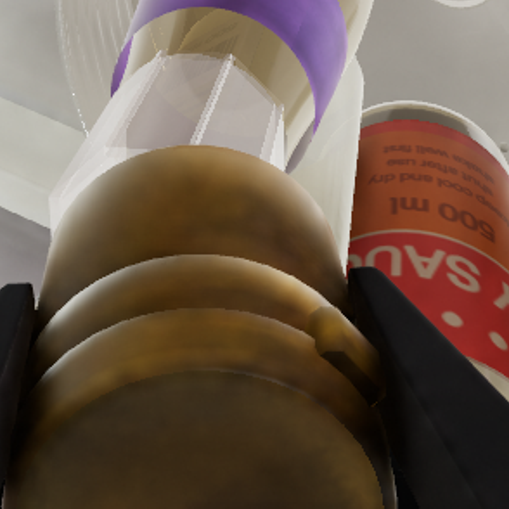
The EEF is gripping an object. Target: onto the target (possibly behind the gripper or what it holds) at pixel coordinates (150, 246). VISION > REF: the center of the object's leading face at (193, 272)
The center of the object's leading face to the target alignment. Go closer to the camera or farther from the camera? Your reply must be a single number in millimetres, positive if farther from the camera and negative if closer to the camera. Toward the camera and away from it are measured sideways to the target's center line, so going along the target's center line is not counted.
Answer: 4.7
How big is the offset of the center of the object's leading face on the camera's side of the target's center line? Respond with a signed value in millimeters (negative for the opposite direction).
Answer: 4.7
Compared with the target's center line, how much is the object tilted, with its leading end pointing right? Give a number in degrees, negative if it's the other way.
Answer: -13
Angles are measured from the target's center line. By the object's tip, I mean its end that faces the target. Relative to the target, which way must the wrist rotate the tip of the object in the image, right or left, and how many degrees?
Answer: Right, 13 degrees
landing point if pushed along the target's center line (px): (205, 235)
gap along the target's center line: 7.4 mm
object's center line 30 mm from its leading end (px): (199, 498)
